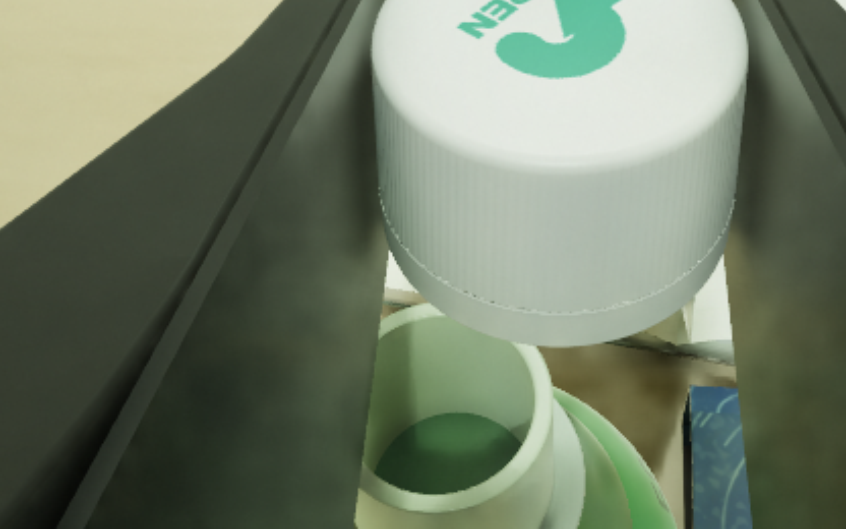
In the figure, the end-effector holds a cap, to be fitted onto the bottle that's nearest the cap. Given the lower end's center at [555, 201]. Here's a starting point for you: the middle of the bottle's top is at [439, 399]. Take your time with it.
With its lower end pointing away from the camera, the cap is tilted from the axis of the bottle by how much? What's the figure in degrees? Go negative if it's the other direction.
-5
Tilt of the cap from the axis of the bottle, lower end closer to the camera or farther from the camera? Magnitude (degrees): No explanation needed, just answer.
5° closer
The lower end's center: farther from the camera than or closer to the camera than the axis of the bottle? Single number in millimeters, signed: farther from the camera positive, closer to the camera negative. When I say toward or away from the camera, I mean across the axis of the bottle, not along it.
0.3
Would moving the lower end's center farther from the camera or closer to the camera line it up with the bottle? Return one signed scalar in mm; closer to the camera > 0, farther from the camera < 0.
0.3
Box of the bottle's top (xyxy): [325, 299, 554, 514]
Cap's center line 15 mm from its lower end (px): [558, 78]
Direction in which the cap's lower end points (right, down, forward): [0.01, 0.76, 0.65]
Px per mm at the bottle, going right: 9.1
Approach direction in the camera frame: [0.02, 0.70, 0.71]
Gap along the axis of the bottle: 34.2 mm
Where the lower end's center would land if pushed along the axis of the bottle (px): [555, 386]
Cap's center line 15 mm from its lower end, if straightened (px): [555, 89]
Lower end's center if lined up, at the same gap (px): [412, 216]
